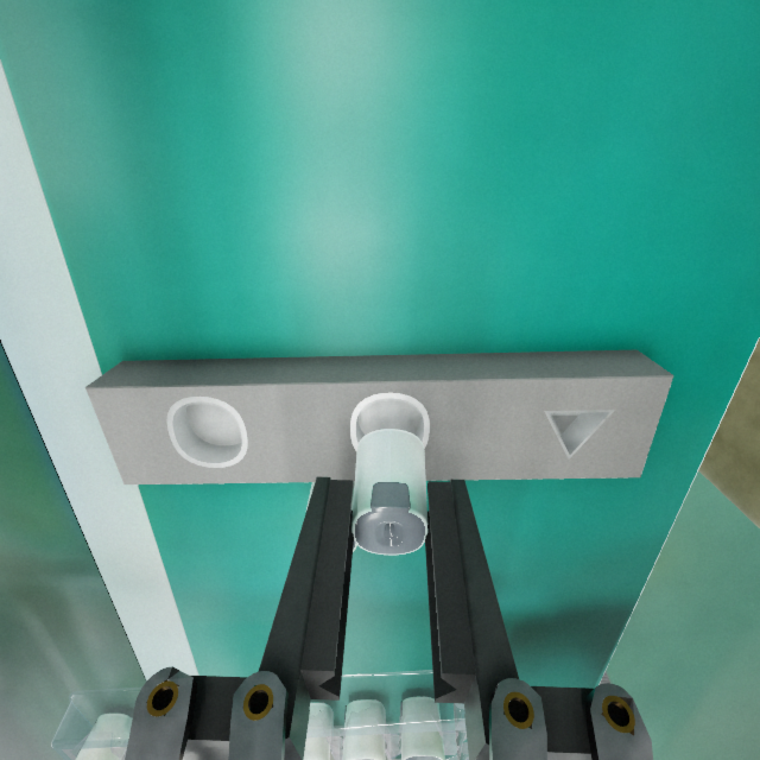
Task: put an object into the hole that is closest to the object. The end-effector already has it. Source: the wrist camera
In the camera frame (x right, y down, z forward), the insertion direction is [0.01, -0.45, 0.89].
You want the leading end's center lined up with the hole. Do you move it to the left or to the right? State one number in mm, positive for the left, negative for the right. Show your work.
Leading end at (390, 454), hole at (389, 430)
Gap along the axis ≈ 10.3 mm
Pushed straight in, it lands at (390, 440)
Its miss has a component of 0.3 px to the right
Scale that way ≈ 2.35 px/mm
Offset = 0.3 / 2.35 = 0.1 mm
Final answer: +0.1

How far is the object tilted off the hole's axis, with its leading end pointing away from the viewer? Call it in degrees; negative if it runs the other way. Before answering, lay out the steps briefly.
If it were straight, the object would be seen about 37° from end-on
It's seen about 48° from end-on
Its back end leans 48 - 37 = 11° away from the viewer, so its leading end points toward the viewer
Final answer: -11

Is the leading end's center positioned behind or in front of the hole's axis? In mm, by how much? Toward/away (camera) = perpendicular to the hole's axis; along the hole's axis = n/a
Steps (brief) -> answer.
Leading end at (390, 454), hole at (389, 430)
Gap along the axis ≈ 10.3 mm
Pushed straight in, it lands at (390, 440)
Its miss has a component of 9.6 px away from the viewer
Scale that way ≈ 1.95 px/mm
Offset = 9.6 / 1.95 = 4.9 mm
Final answer: behind, 4.9 mm

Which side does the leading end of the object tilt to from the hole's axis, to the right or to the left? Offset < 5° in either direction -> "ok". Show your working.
Leading end at (390, 454)
30 mm back along its center line: (389, 520)
If it were straight, that would be at (391, 509)
The difference has a component of 1.9 px to the left
At about 2.91 px/mm, that's 1.9 / 2.91 = 0.7 mm
Its back end leans asin(0.7 / 30) = 1° that way, so its leading end points to the right
Final answer: ok
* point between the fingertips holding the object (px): (389, 503)
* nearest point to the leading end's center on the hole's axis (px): (390, 445)
